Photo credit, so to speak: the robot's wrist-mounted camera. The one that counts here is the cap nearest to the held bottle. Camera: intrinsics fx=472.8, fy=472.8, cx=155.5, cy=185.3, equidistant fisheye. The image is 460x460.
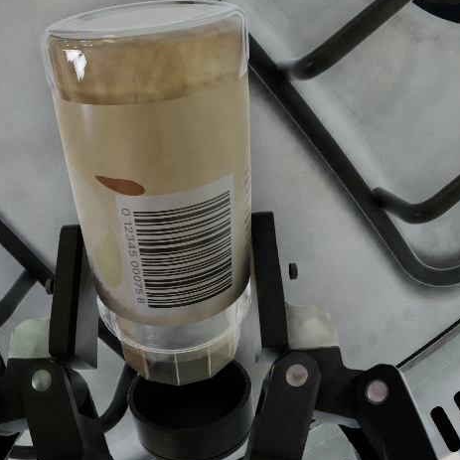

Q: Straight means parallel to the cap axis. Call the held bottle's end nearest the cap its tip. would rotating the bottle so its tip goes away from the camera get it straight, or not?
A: no
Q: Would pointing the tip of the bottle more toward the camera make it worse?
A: No
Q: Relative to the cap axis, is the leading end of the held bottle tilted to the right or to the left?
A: Left
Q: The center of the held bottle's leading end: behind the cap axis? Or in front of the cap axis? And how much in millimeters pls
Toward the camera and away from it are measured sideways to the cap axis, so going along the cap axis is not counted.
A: In front, 2.3 mm
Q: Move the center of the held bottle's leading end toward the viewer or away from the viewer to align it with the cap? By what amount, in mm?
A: Away, 2.3 mm
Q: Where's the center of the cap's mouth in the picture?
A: (189, 388)
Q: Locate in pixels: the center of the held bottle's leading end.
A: (180, 338)
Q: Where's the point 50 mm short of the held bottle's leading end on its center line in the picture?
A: (164, 207)
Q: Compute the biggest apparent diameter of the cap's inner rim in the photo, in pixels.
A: 114 px
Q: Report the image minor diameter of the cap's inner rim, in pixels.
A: 73 px
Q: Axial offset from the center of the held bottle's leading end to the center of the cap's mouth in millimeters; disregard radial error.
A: 23.9 mm
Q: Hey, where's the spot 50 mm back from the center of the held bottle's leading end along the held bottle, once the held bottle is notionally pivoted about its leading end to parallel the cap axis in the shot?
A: (153, 192)
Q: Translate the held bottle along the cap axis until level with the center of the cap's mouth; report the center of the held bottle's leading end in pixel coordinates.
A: (189, 392)
